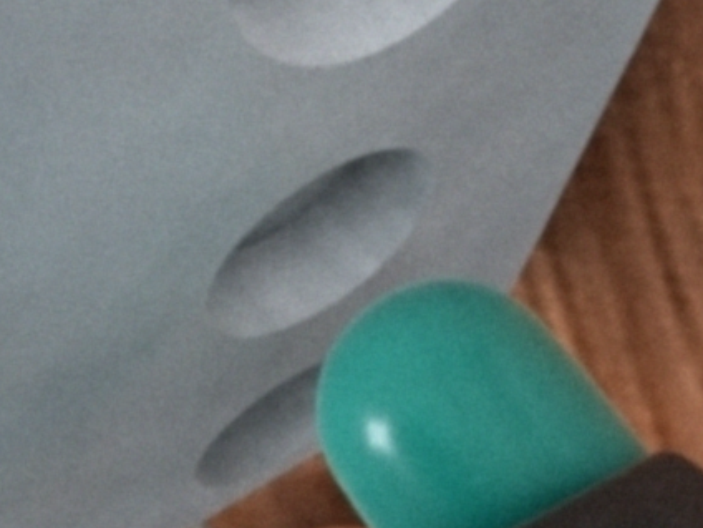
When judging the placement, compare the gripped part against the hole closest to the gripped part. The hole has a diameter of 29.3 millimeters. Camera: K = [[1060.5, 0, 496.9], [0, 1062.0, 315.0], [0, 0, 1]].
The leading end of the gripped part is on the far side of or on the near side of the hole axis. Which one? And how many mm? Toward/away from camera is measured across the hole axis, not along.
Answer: Near side, 10 mm

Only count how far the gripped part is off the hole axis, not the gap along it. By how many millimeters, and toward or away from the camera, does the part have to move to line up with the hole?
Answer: 10 mm away from the camera.

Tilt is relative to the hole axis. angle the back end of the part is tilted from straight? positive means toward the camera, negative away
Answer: -15°

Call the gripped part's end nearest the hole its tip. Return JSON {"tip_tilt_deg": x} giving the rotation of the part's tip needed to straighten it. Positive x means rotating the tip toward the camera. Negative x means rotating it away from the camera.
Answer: {"tip_tilt_deg": -15}

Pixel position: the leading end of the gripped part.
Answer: (368, 307)

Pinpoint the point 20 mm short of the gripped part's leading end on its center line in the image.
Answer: (497, 472)

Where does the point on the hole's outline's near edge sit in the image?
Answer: (286, 196)

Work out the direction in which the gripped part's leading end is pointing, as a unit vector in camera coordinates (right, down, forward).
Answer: [-0.62, -0.79, 0.01]

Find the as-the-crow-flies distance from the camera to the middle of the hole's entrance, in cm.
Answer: 11.6 cm

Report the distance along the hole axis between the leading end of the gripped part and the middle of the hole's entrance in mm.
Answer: 12 mm

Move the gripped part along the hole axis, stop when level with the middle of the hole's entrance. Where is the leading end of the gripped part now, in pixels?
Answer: (297, 215)

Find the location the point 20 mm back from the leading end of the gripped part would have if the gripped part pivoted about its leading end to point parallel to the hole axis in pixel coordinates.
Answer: (496, 471)
